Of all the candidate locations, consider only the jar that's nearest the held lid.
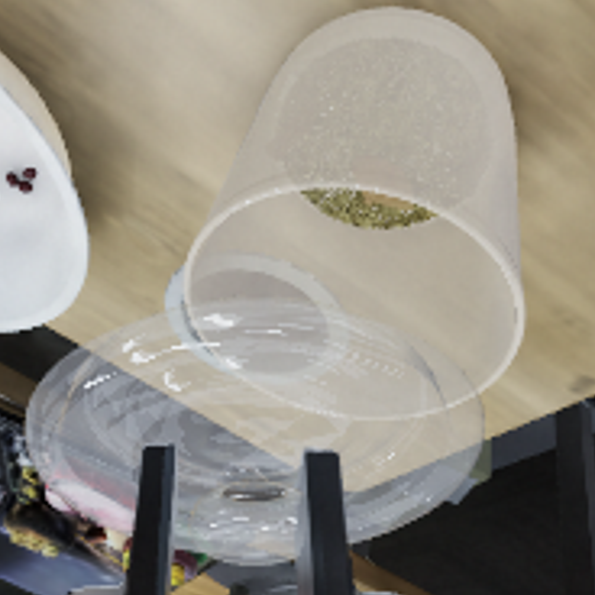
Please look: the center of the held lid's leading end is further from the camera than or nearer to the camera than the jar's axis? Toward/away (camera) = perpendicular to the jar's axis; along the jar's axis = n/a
Nearer
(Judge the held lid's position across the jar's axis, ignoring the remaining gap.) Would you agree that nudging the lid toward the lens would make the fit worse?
Yes
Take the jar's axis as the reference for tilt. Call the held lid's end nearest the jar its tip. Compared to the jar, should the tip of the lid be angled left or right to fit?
Right.
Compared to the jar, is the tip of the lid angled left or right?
Left.
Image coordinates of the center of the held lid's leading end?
(253, 412)
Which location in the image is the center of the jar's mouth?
(342, 322)
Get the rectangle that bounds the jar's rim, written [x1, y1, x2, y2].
[190, 188, 516, 417]
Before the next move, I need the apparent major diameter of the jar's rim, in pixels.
330 px
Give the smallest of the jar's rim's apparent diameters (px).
223 px
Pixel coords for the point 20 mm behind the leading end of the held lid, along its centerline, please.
(254, 496)
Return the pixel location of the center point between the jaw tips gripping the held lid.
(238, 469)
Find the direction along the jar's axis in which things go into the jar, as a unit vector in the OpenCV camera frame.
[0.25, -0.74, 0.62]
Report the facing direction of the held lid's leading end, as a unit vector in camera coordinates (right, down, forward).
[0.00, -0.77, 0.64]
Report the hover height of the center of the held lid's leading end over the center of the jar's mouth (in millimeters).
40.1 mm
